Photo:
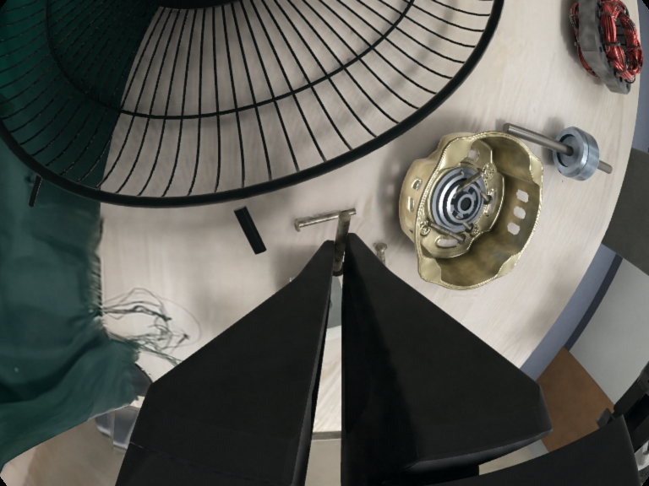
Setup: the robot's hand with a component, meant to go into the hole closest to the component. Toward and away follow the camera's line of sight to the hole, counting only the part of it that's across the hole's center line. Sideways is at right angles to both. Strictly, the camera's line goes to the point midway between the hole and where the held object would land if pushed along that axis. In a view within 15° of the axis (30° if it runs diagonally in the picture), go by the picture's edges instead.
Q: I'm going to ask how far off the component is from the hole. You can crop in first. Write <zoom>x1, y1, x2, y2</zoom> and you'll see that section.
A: <zoom>270, 220, 390, 340</zoom>
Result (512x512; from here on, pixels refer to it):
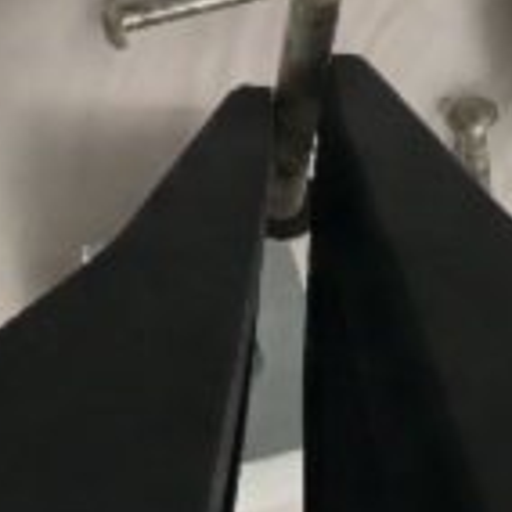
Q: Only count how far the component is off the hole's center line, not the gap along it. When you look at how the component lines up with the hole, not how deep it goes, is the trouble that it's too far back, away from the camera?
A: Yes
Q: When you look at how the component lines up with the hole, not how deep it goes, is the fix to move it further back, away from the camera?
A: No
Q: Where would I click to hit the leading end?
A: (278, 215)
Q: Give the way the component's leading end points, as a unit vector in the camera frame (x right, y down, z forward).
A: [-0.05, 0.57, 0.82]
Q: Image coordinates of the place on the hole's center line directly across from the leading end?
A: (278, 246)
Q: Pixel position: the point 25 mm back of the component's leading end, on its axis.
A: (306, 50)
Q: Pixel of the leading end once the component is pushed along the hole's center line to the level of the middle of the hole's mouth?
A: (218, 335)
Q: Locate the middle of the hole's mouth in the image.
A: (217, 361)
